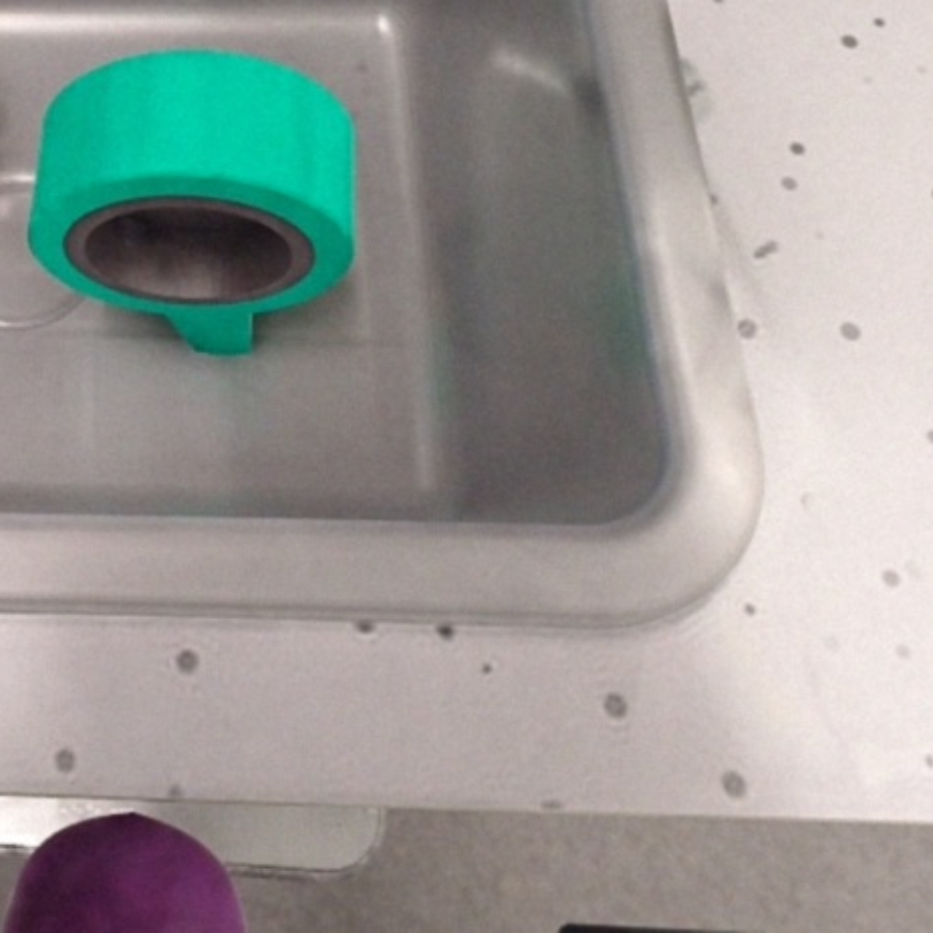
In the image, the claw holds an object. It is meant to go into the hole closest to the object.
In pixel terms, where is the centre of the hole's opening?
[187, 257]
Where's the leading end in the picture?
[133, 811]
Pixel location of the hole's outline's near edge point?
[191, 207]
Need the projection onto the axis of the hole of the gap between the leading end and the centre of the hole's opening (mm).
95 mm
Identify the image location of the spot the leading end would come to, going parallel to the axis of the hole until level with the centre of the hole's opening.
[175, 254]
